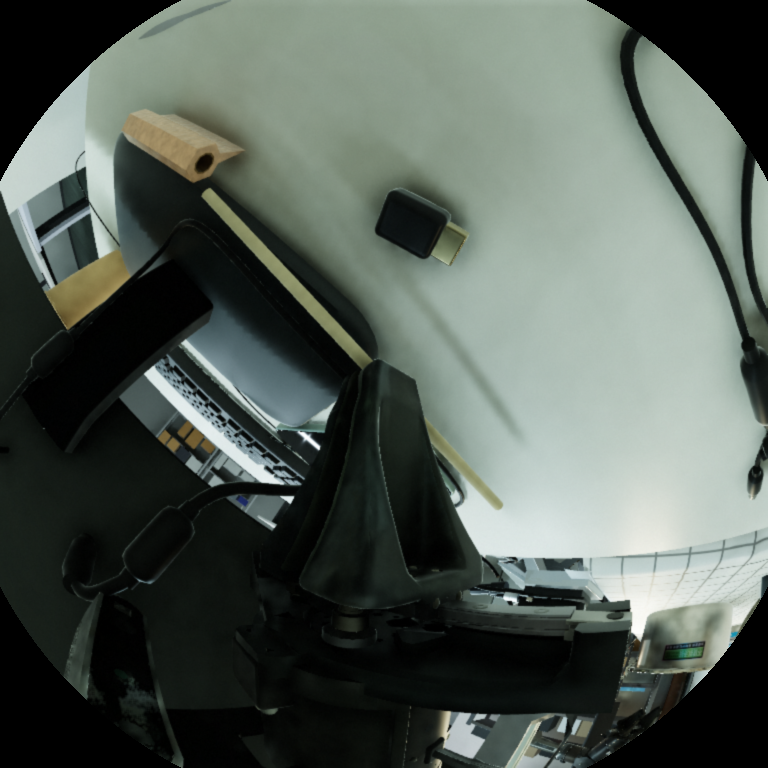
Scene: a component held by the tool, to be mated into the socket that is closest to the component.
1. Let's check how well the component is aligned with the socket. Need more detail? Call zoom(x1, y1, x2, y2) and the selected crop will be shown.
zoom(140, 120, 270, 250)
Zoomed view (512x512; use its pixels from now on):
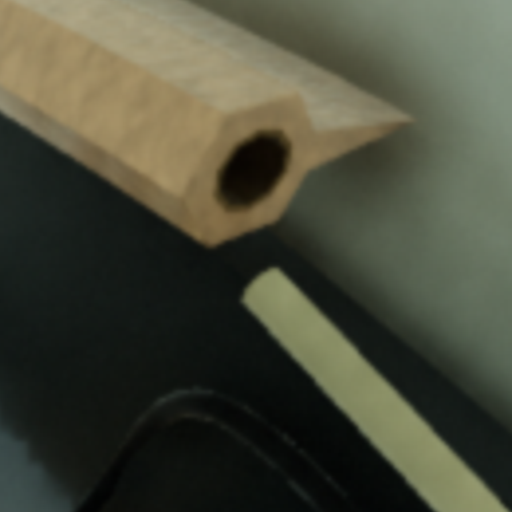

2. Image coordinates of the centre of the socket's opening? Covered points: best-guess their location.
[253, 170]

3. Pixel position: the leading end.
[262, 287]

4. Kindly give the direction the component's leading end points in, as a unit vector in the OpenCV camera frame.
[-0.64, -0.69, -0.34]

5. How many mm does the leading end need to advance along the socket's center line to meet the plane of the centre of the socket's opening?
11.4 mm

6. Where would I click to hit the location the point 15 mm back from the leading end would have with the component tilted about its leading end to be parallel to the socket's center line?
[364, 359]

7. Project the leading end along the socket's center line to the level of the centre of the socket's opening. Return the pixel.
[194, 240]

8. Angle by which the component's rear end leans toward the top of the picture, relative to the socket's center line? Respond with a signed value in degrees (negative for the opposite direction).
-10

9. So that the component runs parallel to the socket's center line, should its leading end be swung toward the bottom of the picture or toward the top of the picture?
Down

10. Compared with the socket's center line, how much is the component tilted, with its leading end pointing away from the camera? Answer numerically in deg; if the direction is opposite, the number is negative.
-10
